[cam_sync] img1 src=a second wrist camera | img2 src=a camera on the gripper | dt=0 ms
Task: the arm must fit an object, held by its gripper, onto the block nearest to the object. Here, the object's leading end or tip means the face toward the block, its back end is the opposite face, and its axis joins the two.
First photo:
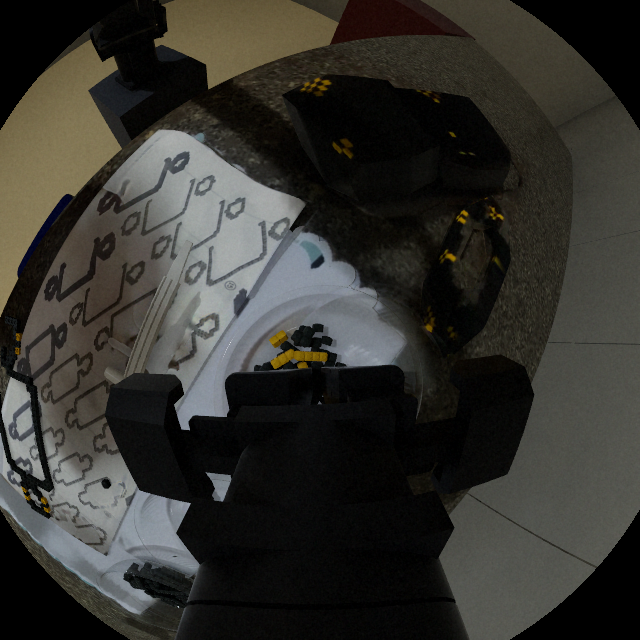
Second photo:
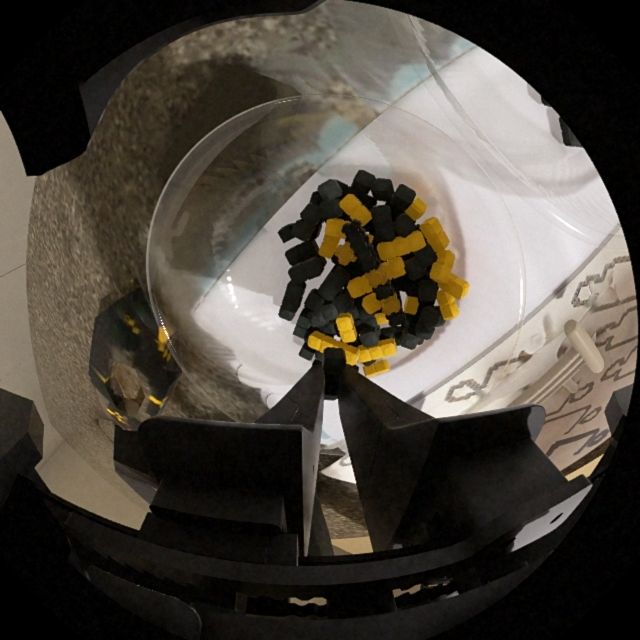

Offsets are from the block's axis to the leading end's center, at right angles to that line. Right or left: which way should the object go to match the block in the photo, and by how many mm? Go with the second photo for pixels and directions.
Right, 2 mm
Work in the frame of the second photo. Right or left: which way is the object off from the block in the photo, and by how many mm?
Left, 2 mm
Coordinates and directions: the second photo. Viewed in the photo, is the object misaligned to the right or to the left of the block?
Left
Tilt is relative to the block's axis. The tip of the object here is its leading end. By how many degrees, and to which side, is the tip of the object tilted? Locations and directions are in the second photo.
14.8° to the left
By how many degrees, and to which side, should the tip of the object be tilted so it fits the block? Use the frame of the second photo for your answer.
14.8° to the right
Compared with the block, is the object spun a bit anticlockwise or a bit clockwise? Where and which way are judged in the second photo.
clockwise
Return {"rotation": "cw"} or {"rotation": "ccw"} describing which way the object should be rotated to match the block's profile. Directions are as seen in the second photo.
{"rotation": "ccw"}
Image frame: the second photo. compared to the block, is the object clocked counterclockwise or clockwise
clockwise
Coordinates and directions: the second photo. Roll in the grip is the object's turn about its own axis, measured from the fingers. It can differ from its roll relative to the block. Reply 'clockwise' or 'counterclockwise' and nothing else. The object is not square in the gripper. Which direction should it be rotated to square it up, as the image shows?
counterclockwise
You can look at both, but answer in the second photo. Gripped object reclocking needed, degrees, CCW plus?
+5.1°
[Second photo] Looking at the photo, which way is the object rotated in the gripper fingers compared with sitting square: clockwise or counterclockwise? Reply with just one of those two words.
clockwise
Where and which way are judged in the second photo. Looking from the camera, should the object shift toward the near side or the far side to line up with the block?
Near side
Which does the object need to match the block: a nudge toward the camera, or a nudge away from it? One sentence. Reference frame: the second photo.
It needs a nudge toward the camera.
